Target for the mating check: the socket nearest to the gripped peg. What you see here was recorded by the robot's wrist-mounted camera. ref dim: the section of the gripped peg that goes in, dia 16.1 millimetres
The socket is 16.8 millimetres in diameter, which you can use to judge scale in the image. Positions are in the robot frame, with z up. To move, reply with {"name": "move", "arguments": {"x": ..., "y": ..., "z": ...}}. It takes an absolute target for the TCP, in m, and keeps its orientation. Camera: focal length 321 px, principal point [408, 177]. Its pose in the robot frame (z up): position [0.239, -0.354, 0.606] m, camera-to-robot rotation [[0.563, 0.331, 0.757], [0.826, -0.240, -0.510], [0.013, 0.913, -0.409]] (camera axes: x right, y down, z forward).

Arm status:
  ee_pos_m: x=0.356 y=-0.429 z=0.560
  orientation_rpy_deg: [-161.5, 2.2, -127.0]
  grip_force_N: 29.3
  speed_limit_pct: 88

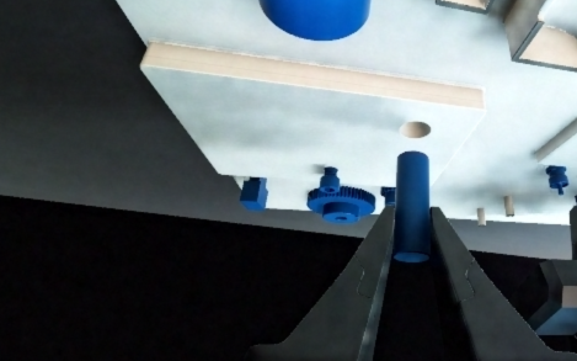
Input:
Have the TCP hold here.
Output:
{"name": "move", "arguments": {"x": 0.356, "y": -0.429, "z": 0.560}}
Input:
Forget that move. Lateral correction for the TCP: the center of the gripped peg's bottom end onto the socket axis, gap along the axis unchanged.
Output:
{"name": "move", "arguments": {"x": 0.361, "y": -0.430, "z": 0.560}}
